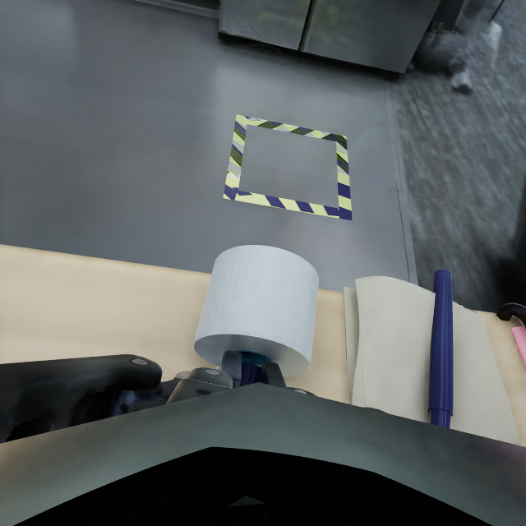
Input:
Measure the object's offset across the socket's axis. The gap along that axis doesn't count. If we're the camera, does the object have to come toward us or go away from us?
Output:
toward us
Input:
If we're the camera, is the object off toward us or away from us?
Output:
away from us
